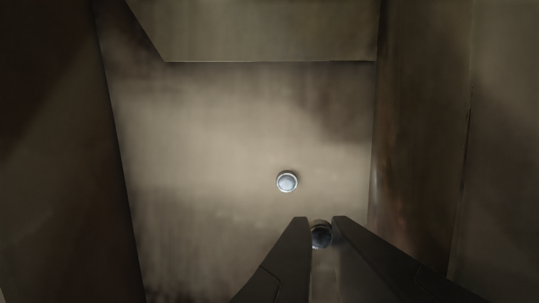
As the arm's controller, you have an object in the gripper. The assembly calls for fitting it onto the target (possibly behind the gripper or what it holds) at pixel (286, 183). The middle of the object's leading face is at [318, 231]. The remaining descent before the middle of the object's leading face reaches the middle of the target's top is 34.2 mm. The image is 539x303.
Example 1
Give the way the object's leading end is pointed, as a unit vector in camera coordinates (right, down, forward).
[0.01, -0.26, 0.97]
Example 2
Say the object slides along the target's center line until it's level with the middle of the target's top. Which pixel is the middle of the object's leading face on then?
[310, 184]
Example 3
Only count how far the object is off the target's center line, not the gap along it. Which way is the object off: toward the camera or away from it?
Away from the camera, 1.6 mm.
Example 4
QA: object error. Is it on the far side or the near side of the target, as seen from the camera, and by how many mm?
Far side, 1.6 mm
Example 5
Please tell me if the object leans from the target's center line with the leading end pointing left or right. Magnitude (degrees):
left, 2°
